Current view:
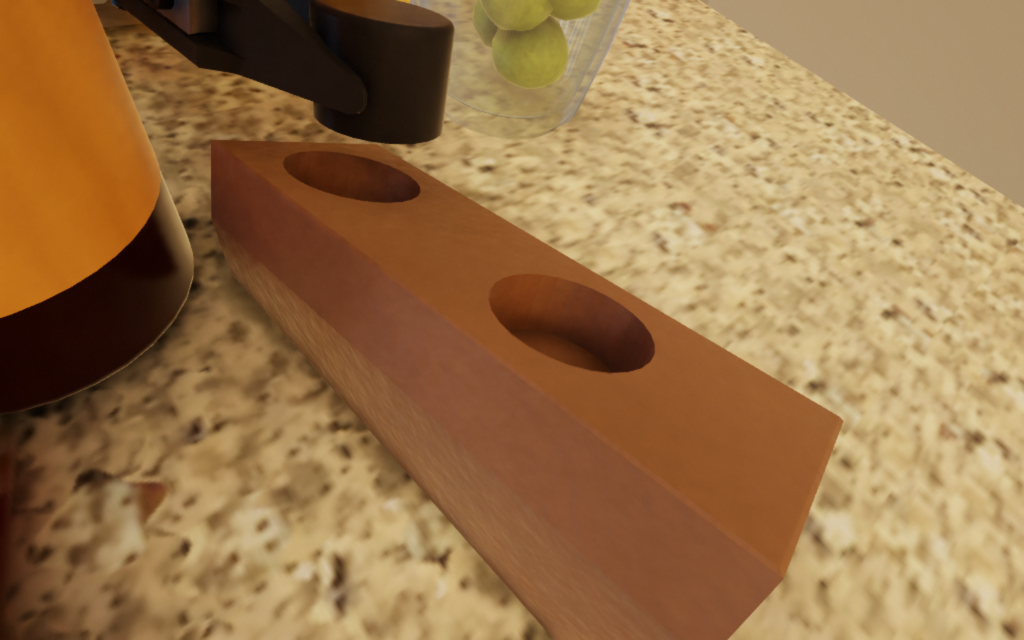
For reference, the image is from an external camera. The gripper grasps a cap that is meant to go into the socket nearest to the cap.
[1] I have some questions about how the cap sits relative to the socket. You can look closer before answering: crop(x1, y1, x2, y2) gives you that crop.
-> crop(250, 0, 550, 300)
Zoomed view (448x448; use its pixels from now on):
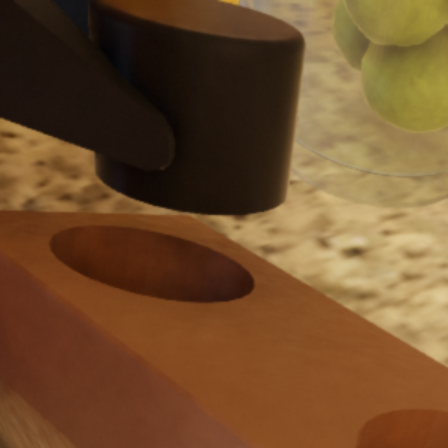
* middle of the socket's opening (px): (156, 261)
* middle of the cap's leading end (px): (194, 177)
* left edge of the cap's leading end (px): (94, 163)
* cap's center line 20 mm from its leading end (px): (200, 43)
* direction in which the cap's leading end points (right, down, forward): [-0.20, 0.77, 0.61]
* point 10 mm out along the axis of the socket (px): (164, 202)
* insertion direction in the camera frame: [-0.28, 0.83, 0.49]
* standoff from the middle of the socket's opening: 14 mm

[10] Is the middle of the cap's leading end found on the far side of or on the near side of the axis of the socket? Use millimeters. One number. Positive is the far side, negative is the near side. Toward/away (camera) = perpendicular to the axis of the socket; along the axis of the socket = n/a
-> 4

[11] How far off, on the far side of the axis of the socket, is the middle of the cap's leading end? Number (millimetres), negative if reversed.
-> 4

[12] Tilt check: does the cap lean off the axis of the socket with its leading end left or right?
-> right

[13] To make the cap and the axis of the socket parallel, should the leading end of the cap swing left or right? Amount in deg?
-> left, 6.0 deg

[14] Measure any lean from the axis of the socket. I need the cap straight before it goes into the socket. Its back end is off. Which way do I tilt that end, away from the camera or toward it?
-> Away from the camera.

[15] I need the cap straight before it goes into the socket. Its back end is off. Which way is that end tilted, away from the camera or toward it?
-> Toward the camera.
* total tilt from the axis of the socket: 8.8 deg
